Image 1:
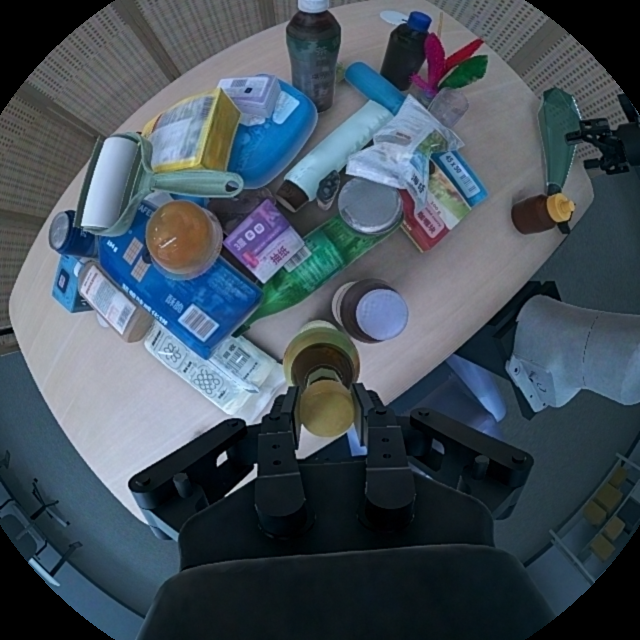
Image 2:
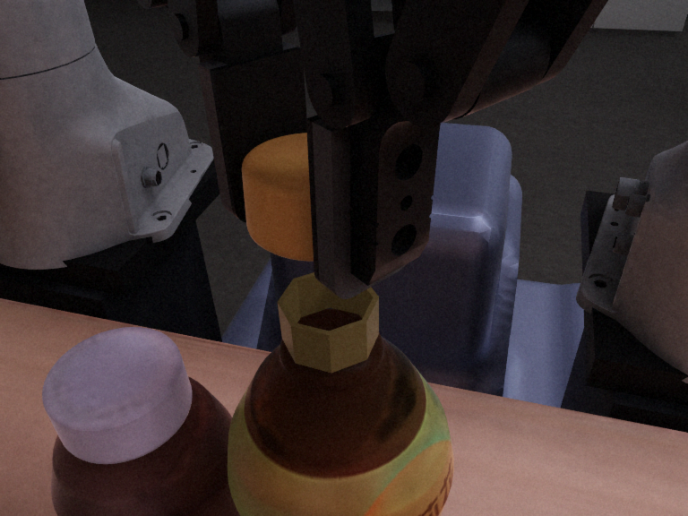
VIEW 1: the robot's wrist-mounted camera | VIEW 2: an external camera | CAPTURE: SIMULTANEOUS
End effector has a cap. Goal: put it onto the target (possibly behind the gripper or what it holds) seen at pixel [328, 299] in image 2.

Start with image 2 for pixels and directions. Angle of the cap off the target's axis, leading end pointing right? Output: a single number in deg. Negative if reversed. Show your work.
Leading end at [315, 224]
10 mm back along its center line: [314, 185]
If it were straight, that would be at [313, 186]
The difference has a component of 1.8 px right
At about 4.6 px/mm, that's 1.8 / 4.6 = 0.4 mm
Its back end leans asin(0.4 / 10) = 2° that way, so its leading end points left
So: -2

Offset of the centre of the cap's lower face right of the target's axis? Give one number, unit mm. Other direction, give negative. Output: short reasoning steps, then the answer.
Leading end at [315, 224], target at [328, 299]
Gap along the axis ≈ 23.5 mm
Pushed straight on, it lands at [321, 302]
Its miss has a component of 6.9 px left
Scale that way ≈ 3.96 px/mm
Offset = 6.9 / 3.96 = 1.7 mm
So: -1.7
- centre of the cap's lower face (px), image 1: [326, 402]
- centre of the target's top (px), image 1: [324, 391]
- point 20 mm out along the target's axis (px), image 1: [325, 403]
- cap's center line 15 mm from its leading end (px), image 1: [327, 415]
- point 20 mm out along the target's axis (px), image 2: [324, 234]
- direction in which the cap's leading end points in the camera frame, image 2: [-0.01, 0.82, 0.57]
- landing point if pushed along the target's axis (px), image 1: [324, 388]
